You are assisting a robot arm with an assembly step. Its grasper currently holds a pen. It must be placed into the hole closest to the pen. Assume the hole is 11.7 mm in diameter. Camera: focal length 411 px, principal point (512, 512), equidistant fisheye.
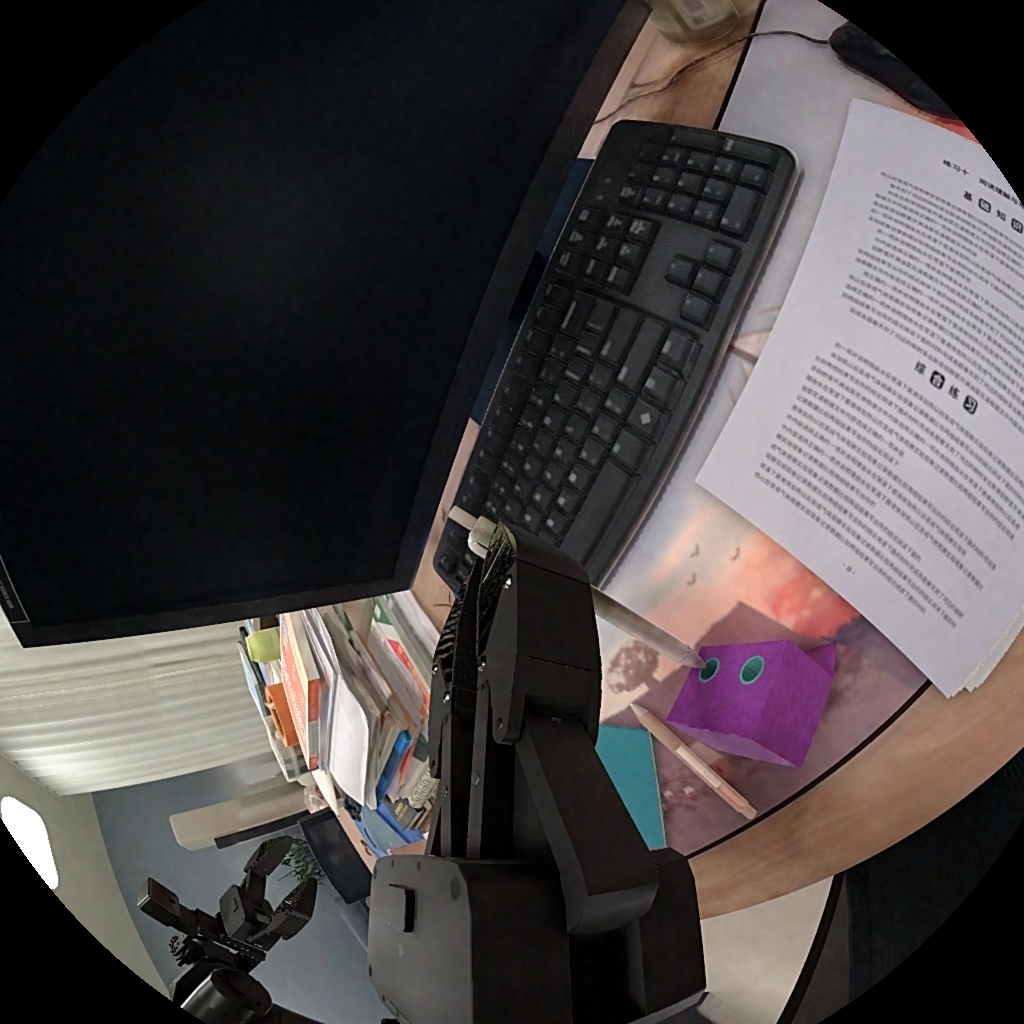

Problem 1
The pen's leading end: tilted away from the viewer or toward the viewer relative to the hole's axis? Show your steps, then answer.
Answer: Leading end at (705, 667)
50 mm back along its center line: (631, 623)
If it were straight, that would be at (633, 617)
The difference has a component of 2.1 px toward the viewer
At about 0.81 px/mm, that's 2.1 / 0.81 = 2.6 mm
Its tail end leans asin(2.6 / 50) = 3° that way, so its leading end points away from the viewer
=> away

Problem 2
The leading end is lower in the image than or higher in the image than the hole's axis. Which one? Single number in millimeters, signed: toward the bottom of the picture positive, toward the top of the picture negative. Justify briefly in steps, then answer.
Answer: Leading end at (705, 667), hole at (709, 669)
Gap along the axis ≈ 2.6 mm
Pushed straight in, it lands at (708, 669)
Its miss has a component of 0.1 px toward the top of the picture
Scale that way ≈ 1.99 px/mm
Offset = 0.1 / 1.99 = 0.1 mm
=> -0.1

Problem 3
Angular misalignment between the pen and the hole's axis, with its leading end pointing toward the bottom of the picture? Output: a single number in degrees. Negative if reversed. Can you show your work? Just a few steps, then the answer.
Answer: Leading end at (705, 667)
50 mm back along its center line: (631, 623)
If it were straight, that would be at (633, 617)
The difference has a component of 6.0 px toward the bottom of the picture
At about 2.18 px/mm, that's 6.0 / 2.18 = 2.8 mm
Its tail end leans asin(2.8 / 50) = 3° that way, so its leading end points toward the top of the picture
=> -3
